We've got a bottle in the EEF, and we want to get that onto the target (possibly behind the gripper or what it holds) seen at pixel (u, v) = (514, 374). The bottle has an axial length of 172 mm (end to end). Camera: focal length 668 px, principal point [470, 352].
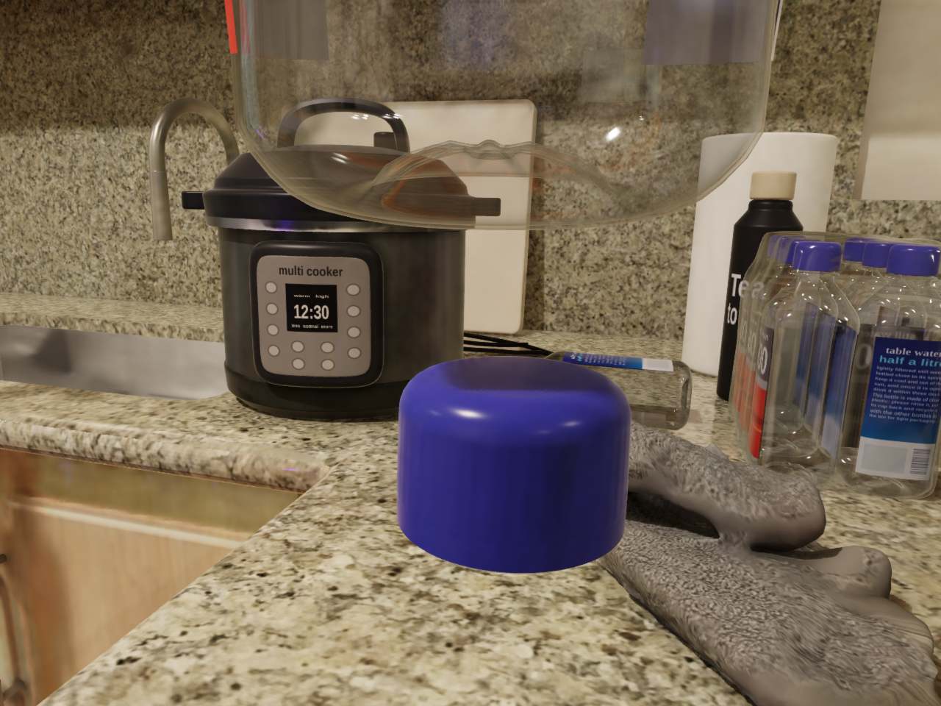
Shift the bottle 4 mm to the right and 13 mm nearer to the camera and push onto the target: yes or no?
No. Tilt the bottle's rear end 10 degrees further from the camera, pivoting on its leading end. Then make that move, and push it straight on.
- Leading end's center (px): [491, 197]
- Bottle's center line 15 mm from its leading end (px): [493, 84]
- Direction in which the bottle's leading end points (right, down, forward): [-0.01, 0.92, 0.39]
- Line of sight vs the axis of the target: 76 degrees
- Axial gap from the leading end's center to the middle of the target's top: 23 mm
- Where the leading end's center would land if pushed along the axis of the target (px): [486, 352]
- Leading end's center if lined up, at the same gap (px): [521, 197]
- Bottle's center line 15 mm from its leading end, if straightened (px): [494, 86]
